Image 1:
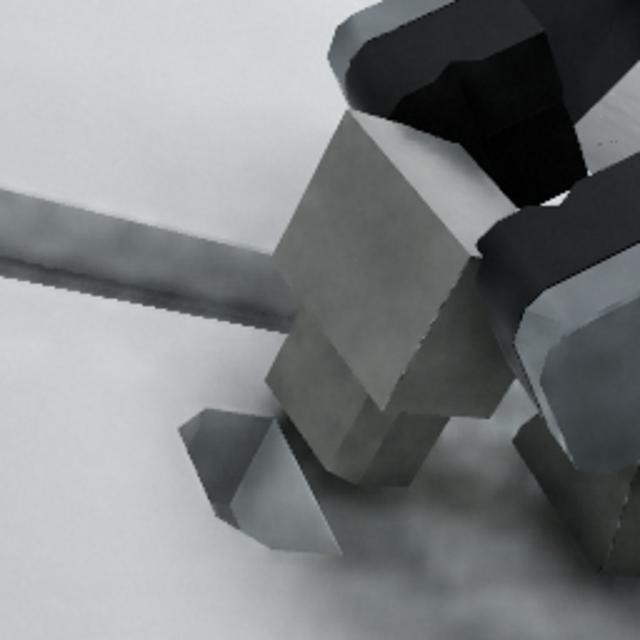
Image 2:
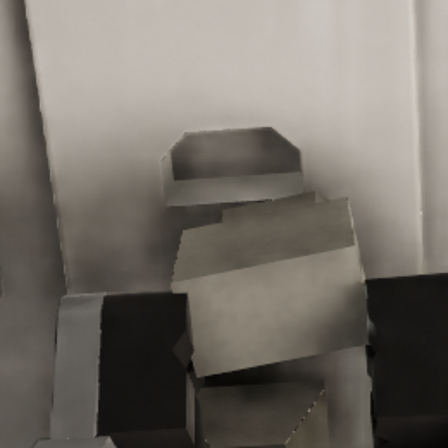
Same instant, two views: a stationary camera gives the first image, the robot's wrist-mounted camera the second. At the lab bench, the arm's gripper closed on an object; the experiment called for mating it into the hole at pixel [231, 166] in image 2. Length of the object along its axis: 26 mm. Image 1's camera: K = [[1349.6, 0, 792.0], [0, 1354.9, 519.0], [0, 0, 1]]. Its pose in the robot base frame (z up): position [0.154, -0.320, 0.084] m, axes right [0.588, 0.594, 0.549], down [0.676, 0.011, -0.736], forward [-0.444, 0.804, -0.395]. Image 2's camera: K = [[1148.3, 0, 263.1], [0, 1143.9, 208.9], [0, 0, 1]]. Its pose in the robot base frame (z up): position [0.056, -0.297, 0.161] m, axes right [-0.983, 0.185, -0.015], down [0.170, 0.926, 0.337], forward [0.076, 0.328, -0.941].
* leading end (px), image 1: (331, 426)
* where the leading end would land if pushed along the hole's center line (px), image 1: (319, 449)

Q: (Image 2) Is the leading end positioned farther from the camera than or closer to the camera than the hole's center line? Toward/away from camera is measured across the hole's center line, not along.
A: farther

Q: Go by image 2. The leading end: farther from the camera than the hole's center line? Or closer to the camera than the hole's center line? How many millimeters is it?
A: farther, 7 mm
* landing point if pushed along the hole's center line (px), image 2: (275, 220)
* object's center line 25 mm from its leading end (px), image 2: (274, 308)
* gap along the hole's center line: 3 mm
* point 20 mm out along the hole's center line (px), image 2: (224, 217)

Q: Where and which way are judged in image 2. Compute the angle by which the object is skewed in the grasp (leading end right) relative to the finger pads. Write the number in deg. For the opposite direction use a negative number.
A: 0
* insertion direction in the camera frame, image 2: [0.02, -0.34, 0.94]
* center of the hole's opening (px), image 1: (254, 476)
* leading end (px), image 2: (275, 227)

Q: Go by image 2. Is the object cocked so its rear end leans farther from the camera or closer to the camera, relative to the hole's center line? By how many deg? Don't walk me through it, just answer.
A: farther, 1°
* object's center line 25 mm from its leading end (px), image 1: (456, 205)

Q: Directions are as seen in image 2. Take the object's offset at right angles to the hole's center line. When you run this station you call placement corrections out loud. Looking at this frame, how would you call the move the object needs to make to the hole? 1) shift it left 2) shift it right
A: 1
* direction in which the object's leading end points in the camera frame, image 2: [0.02, -0.35, 0.94]
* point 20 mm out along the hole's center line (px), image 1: (349, 292)
